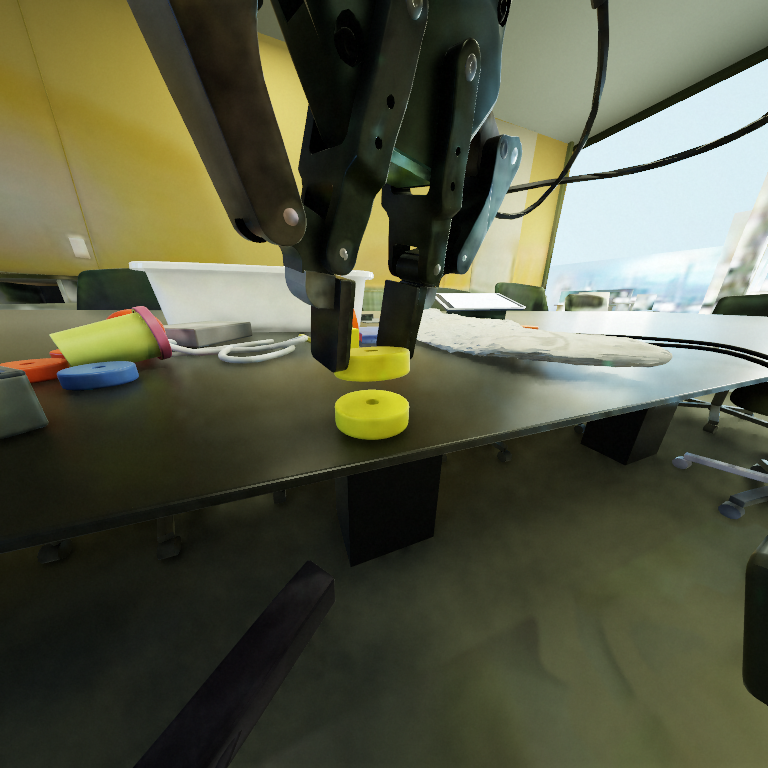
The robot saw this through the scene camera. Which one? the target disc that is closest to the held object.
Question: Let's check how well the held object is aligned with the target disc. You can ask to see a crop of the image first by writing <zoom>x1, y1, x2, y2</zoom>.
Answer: <zoom>280, 310, 420, 450</zoom>
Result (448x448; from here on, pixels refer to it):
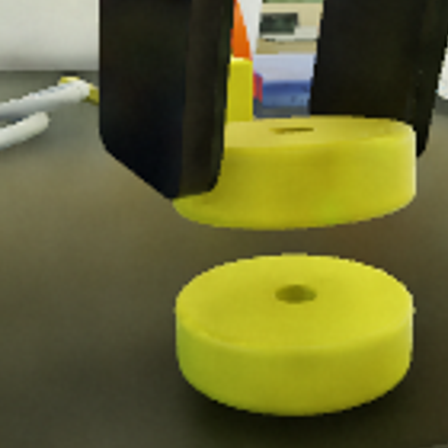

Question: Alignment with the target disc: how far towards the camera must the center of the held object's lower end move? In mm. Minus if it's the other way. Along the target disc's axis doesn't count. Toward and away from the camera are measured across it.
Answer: 2.9

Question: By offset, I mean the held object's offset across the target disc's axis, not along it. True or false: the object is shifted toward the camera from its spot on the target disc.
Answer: False

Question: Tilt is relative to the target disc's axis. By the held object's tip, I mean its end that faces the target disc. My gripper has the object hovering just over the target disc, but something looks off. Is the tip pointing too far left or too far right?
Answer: Too far right.

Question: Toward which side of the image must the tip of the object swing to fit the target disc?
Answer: Left

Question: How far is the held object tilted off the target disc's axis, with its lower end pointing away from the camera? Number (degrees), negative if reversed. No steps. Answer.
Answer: -4.4

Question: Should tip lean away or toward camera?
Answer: away
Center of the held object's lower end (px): (295, 201)
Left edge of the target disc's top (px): (176, 293)
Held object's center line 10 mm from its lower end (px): (291, 135)
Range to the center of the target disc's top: 12.2 cm
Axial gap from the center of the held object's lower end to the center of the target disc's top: 13.7 mm
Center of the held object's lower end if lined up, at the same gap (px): (295, 207)
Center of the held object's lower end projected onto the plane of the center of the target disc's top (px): (295, 286)
